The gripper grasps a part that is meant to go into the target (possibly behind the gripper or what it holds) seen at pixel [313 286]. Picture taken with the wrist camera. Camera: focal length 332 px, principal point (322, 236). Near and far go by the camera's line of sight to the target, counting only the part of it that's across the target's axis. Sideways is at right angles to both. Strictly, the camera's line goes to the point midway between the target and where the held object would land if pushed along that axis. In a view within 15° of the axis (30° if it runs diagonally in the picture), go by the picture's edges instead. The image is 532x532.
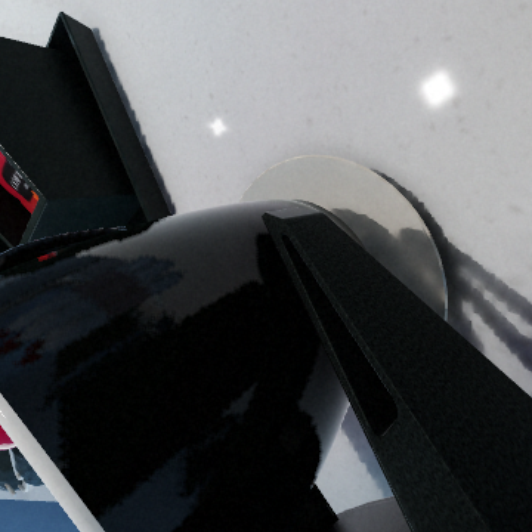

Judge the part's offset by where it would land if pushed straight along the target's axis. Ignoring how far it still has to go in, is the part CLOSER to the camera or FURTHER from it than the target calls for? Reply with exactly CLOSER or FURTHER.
CLOSER

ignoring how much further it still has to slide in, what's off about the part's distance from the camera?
it's too close

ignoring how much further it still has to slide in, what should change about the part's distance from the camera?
make it farther

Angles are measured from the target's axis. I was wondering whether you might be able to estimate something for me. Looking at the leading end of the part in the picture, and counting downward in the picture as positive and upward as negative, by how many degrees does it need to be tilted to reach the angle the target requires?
+11°

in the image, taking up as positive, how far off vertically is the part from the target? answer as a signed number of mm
+6 mm

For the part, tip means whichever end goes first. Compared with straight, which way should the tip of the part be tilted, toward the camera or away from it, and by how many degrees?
Away from the camera, 9°

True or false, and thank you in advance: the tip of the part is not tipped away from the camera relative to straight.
True
